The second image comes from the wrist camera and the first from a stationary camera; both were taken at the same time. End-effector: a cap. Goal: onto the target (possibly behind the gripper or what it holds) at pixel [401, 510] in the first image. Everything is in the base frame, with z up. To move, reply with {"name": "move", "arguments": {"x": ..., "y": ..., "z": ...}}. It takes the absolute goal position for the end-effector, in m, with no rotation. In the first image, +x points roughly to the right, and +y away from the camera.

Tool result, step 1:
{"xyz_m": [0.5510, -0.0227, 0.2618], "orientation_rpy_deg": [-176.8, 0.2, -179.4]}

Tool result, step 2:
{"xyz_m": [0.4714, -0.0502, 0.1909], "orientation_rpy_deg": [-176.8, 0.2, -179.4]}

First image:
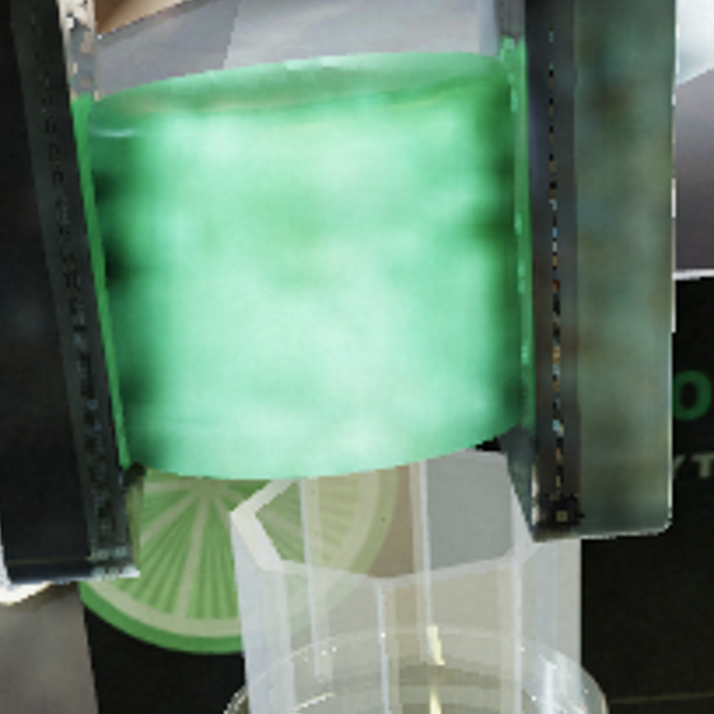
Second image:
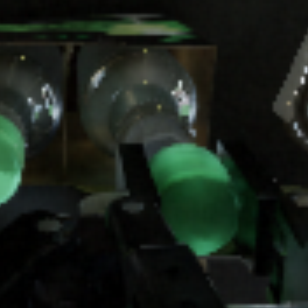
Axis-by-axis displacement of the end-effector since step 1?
[-0.0796, -0.0275, -0.0709]
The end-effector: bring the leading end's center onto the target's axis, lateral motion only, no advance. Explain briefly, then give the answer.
Now at [0.4714, -0.0502, 0.1909]
Move by [0.0041, -0.0041, 0.0000]
x: 0.4714 + 0.0041 = 0.4755
y: -0.0502 - 0.0041 = -0.0543
z: 0.1909 + 0.0000 = 0.1909
So: {"name": "move", "arguments": {"x": 0.4755, "y": -0.0543, "z": 0.1909}}
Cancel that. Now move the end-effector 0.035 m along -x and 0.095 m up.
{"name": "move", "arguments": {"x": 0.4364, "y": -0.0502, "z": 0.2859}}
